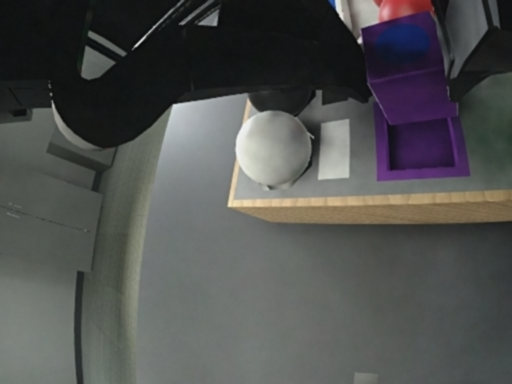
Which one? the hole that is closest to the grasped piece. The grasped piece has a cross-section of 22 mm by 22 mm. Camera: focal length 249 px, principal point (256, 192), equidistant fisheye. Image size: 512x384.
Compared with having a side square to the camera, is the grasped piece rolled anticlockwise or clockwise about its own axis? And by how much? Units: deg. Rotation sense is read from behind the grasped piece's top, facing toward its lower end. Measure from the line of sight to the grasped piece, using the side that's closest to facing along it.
clockwise, 4 degrees
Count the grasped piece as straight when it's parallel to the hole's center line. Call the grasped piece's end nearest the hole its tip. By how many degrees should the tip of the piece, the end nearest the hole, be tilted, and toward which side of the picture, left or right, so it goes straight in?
5° to the left
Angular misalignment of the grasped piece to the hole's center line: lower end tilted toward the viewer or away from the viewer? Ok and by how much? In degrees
away, 1 degree
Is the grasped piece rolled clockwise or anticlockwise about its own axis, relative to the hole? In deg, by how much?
0 degrees
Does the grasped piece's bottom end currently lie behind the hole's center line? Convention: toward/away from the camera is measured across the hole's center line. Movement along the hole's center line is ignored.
yes
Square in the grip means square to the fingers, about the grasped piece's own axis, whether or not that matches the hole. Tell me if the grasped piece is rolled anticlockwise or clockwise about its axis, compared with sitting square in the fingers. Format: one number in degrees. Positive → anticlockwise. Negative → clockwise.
10
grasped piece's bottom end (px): (418, 91)
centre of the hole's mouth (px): (419, 134)
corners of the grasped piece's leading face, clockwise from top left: (383, 72), (442, 61), (458, 117), (390, 126)
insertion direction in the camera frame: [0.60, 0.28, 0.75]
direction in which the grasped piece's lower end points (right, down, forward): [0.67, 0.26, 0.70]
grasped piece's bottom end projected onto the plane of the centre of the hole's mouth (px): (421, 112)
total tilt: 5 degrees
